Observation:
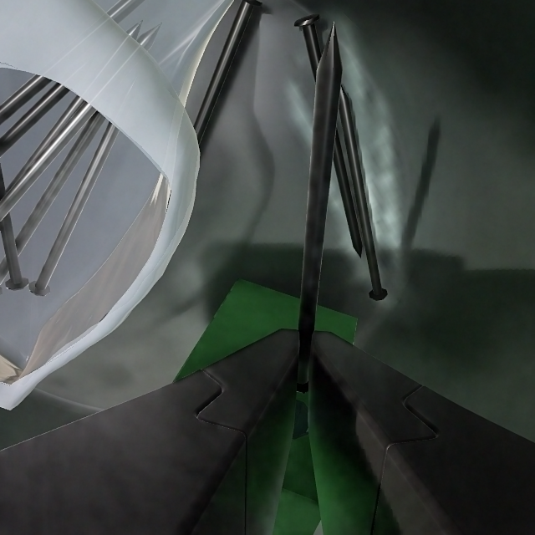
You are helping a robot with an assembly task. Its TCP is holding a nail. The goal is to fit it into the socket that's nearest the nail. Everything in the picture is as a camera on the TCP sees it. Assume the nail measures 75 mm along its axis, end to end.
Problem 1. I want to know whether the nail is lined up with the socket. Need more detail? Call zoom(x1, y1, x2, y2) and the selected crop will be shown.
zoom(210, 270, 420, 480)
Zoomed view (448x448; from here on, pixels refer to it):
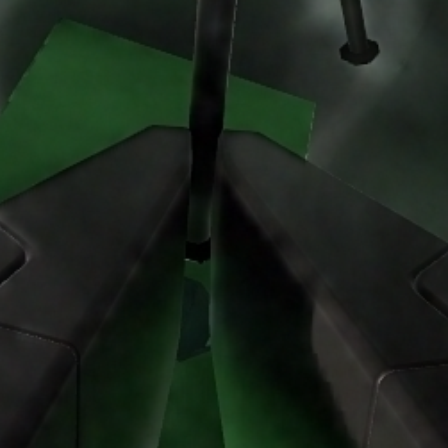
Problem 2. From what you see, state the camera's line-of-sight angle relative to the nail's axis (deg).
33.1
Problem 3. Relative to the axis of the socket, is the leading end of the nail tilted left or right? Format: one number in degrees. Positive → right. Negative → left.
8.1
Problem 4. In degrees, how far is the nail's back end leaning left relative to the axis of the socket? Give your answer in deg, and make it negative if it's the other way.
8.1
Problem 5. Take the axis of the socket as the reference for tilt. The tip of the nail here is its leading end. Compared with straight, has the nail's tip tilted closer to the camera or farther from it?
Farther from the camera.
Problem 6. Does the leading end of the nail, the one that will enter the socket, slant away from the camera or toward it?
away
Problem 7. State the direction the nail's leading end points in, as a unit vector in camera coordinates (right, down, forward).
[0.00, 0.73, 0.68]
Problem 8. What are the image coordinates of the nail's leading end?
[195, 239]
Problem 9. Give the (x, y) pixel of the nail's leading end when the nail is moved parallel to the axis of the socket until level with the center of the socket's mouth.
[169, 312]
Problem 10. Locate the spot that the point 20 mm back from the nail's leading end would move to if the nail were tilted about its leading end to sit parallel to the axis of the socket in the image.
[247, 97]
